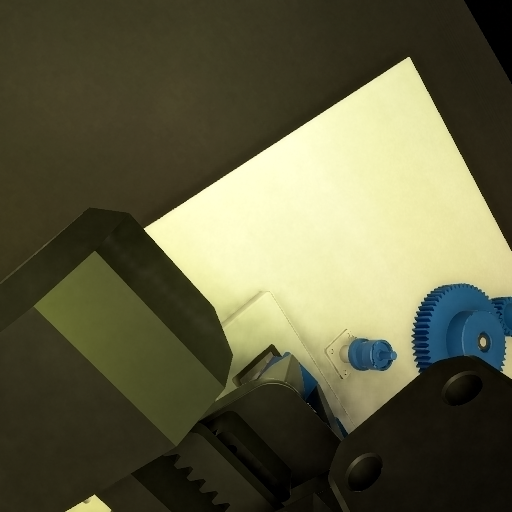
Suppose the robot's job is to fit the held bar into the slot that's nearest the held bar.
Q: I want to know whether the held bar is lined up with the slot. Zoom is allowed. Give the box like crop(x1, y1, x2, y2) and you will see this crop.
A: crop(210, 330, 310, 430)
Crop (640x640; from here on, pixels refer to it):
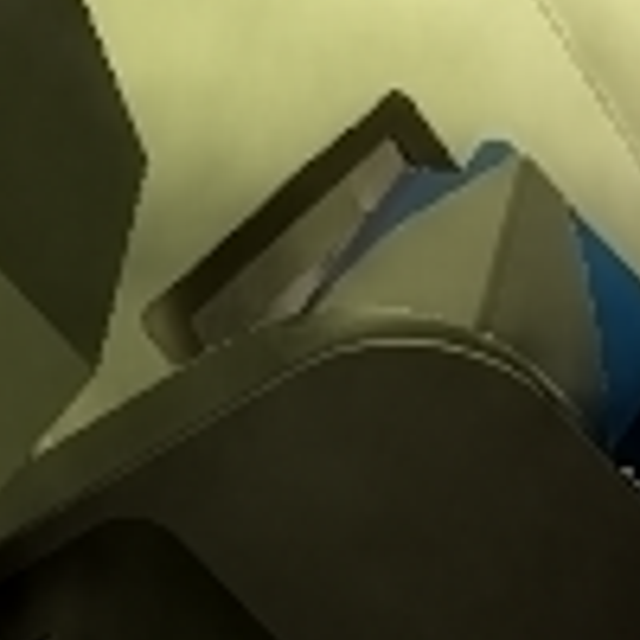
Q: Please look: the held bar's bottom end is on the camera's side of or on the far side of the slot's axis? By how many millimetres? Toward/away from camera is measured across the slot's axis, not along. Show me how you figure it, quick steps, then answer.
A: Leading end at [353, 319], slot at [322, 269]
Gap along the axis ≈ 13.0 mm
Pushed straight in, it lands at [250, 306]
Its miss has a component of 67.4 px towards the camera
Scale that way ≈ 13.38 px/mm
Offset = 67.4 / 13.38 = 5.0 mm
So: 5.0 mm to the camera's side
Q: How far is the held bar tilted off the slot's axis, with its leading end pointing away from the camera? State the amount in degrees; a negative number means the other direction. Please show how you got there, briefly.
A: If it were straight, the held bar would be seen about 31° from end-on
It's seen about 31° from end-on
Its rear end leans 31 - 31 = 0°
So: 0
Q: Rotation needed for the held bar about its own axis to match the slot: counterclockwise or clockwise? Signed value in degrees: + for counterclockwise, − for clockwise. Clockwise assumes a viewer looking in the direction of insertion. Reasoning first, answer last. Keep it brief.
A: Across its leading end, its midline runs from [266, 440] to [437, 202]
Matched to the slot, that would run from [247, 418] to [454, 223]
So it's rolled about 12° counterclockwise
So: -12
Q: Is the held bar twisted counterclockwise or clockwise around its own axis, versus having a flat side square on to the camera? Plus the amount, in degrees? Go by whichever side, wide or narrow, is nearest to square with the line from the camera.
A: 33° clockwise
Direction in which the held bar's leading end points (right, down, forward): [-0.50, 0.12, 0.86]
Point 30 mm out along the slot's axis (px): [582, 297]
